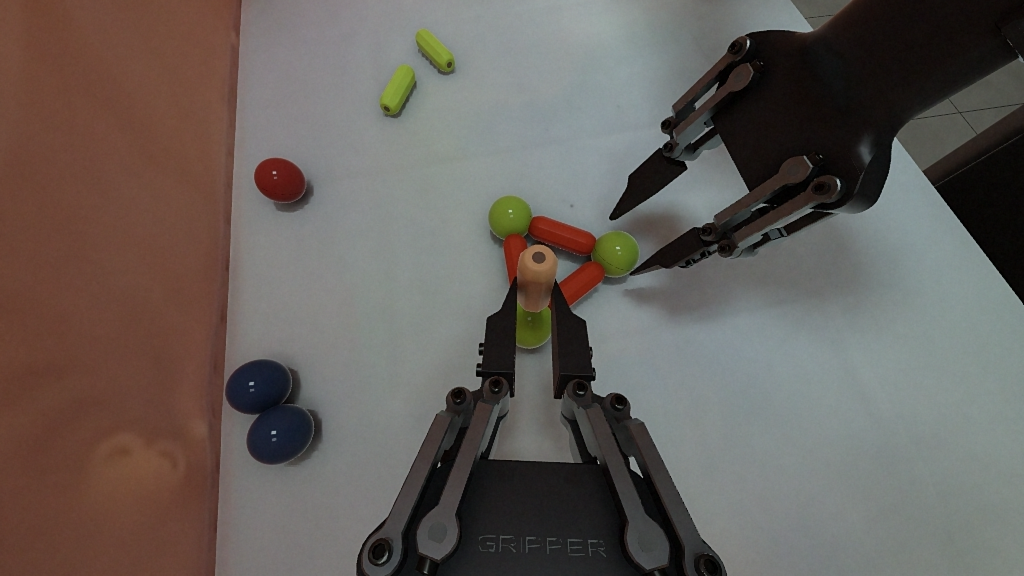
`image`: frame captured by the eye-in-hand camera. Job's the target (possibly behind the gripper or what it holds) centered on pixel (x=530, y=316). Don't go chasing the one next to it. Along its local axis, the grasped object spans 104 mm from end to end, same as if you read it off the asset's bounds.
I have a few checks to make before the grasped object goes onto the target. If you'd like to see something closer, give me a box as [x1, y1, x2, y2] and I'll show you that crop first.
[500, 260, 600, 360]
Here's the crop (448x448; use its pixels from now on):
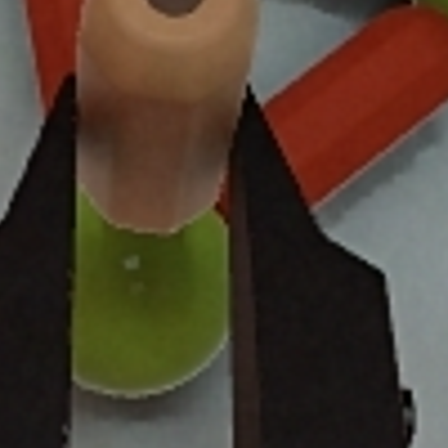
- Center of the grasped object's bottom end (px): (139, 250)
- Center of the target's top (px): (136, 253)
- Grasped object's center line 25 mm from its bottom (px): (147, 186)
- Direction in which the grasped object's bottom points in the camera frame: [0.01, 0.40, 0.92]
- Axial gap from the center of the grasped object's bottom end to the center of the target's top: 0.2 cm
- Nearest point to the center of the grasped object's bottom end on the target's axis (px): (137, 249)

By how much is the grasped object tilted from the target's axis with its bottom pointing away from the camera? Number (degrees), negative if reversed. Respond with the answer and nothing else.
-4

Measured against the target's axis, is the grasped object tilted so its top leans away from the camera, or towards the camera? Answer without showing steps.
Away
